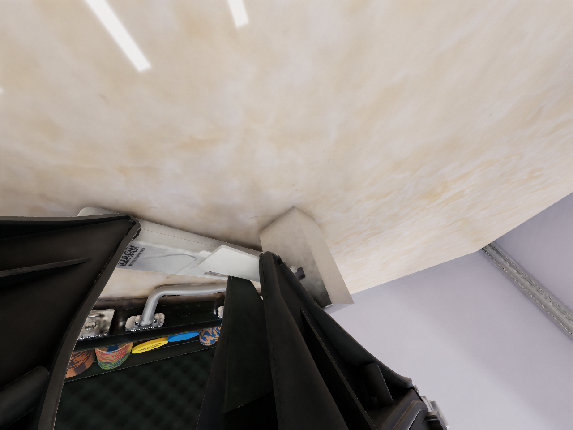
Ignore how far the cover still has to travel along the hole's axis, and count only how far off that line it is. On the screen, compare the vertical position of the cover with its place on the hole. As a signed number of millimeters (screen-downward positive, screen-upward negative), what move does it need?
+2.0 mm
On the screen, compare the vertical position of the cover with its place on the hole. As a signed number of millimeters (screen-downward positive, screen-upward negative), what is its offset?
-2.0 mm
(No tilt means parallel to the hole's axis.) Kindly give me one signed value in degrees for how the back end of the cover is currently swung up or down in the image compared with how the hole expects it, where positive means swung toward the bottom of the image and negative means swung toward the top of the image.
-5.0°
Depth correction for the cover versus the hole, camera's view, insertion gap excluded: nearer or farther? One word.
nearer
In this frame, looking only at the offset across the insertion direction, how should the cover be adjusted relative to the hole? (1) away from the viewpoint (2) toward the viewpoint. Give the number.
2
